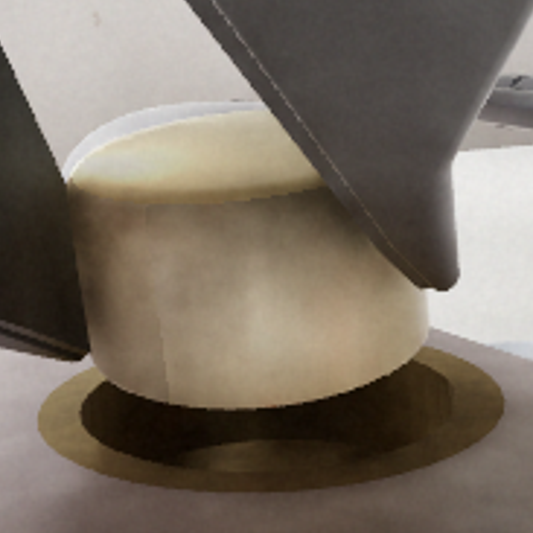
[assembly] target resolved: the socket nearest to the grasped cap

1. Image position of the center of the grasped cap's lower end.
[256, 330]
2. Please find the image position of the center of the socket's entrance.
[264, 396]
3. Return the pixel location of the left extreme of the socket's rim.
[80, 405]
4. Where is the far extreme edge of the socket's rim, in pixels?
[259, 342]
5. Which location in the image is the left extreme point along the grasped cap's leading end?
[90, 345]
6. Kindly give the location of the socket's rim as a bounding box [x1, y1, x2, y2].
[80, 342, 456, 471]
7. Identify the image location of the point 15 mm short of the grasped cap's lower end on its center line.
[236, 167]
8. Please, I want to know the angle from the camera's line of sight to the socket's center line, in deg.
71°
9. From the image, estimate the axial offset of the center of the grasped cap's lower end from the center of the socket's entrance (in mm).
6.2 mm
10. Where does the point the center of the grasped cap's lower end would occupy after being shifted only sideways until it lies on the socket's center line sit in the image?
[258, 328]
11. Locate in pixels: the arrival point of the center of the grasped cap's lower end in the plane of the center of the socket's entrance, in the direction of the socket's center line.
[262, 399]
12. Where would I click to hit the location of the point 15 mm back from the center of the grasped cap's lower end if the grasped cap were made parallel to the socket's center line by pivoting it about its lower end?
[242, 163]
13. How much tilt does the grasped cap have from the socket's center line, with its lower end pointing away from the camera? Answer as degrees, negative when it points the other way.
7
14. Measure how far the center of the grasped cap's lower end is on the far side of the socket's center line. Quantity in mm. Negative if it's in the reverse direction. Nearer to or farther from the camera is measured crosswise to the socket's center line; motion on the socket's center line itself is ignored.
-0.6
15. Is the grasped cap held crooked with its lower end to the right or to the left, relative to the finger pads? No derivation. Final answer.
Left
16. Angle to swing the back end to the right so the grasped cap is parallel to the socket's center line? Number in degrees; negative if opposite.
2
